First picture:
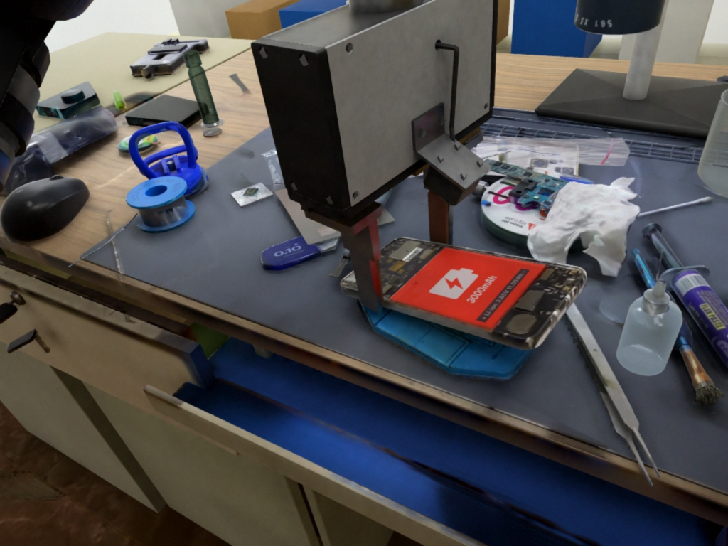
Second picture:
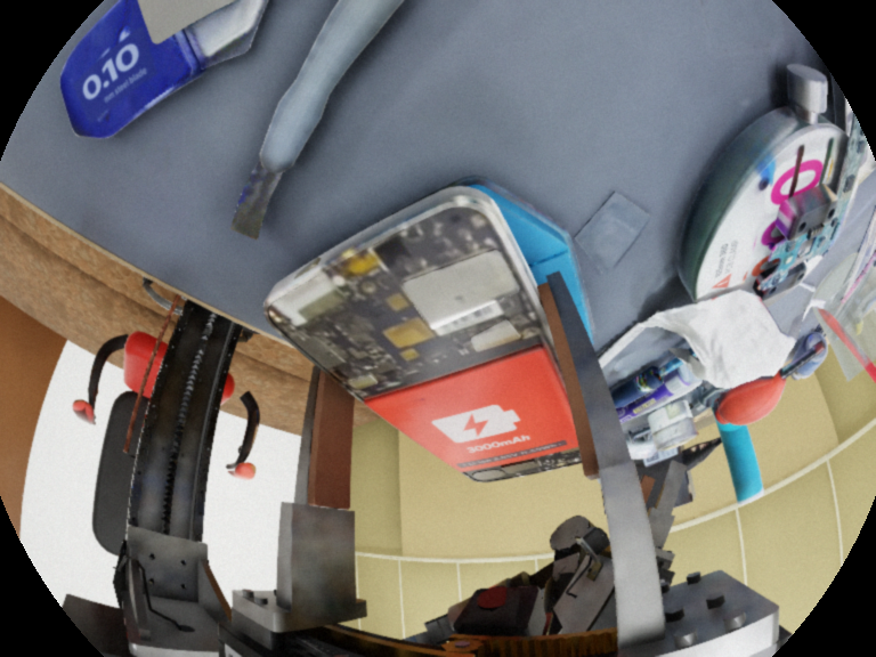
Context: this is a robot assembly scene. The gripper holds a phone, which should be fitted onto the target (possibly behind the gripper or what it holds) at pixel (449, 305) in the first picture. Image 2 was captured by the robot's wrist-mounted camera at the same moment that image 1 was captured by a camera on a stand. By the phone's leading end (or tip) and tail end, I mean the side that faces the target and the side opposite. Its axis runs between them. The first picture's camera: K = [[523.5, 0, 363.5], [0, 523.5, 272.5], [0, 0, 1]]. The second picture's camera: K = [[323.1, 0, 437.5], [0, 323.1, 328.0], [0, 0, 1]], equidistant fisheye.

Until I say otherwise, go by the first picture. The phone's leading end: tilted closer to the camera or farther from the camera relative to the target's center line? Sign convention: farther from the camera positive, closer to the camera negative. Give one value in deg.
-6
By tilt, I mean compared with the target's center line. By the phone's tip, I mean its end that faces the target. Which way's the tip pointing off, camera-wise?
Toward the camera.
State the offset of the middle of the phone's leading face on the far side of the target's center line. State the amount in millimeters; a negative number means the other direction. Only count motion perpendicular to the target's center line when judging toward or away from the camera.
-4
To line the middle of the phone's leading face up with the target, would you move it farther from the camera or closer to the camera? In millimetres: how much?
4 mm farther
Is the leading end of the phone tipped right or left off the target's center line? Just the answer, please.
right
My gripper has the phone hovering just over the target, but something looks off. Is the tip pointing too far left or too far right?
Too far right.
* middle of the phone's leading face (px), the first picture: (453, 287)
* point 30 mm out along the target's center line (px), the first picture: (449, 272)
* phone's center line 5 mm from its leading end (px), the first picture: (451, 281)
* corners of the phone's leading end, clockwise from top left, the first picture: (338, 294), (400, 242), (591, 279), (534, 355)
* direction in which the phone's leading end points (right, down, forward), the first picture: [0.27, 0.82, 0.50]
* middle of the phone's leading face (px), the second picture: (481, 395)
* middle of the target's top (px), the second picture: (475, 343)
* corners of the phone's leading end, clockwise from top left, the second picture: (264, 292), (483, 161), (599, 443), (477, 471)
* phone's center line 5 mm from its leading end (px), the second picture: (482, 406)
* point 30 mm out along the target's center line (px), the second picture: (485, 415)
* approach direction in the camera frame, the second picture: [-0.06, -0.82, 0.57]
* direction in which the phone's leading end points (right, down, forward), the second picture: [0.06, -0.71, 0.71]
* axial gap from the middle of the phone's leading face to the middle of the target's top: 20 mm
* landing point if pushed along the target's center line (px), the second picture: (475, 349)
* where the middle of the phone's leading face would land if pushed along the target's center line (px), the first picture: (453, 309)
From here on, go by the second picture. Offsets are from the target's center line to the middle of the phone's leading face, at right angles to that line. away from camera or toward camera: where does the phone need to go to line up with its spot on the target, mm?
toward camera, 4 mm
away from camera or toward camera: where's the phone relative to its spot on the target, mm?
away from camera, 4 mm
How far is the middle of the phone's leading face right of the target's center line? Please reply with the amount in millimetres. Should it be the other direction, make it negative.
0
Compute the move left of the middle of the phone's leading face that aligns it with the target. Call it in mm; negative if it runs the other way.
0
